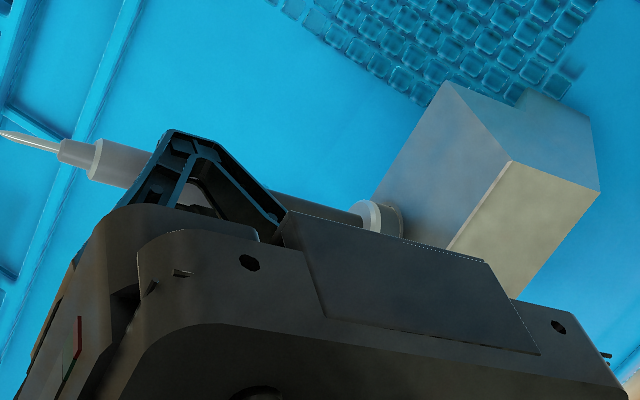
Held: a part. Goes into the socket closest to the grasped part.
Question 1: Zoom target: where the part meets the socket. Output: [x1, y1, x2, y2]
[330, 180, 450, 300]
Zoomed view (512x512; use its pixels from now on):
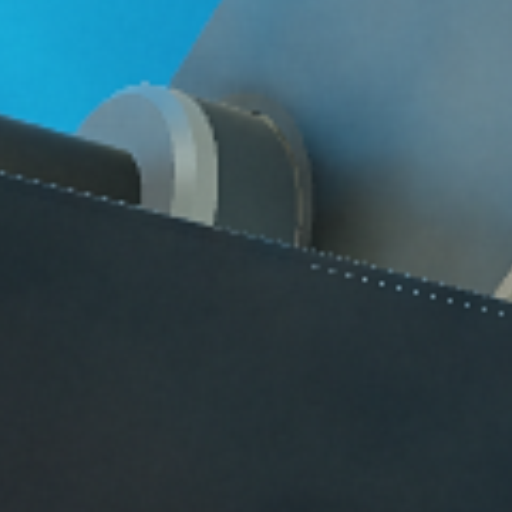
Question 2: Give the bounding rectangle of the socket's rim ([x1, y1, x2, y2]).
[132, 110, 300, 392]
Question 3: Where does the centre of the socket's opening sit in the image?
(213, 251)
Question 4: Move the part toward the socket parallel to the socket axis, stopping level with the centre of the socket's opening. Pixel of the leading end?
(242, 253)
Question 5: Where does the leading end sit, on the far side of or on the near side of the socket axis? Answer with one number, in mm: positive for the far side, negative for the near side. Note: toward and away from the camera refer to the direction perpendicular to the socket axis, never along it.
-3
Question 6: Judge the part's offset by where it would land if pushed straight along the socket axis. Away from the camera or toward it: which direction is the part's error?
Toward the camera.
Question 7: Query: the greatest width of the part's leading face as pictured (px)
274
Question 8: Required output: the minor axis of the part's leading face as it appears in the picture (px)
146
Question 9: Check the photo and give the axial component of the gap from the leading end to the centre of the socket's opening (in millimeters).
1
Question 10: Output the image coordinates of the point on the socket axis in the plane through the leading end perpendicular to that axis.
(195, 246)
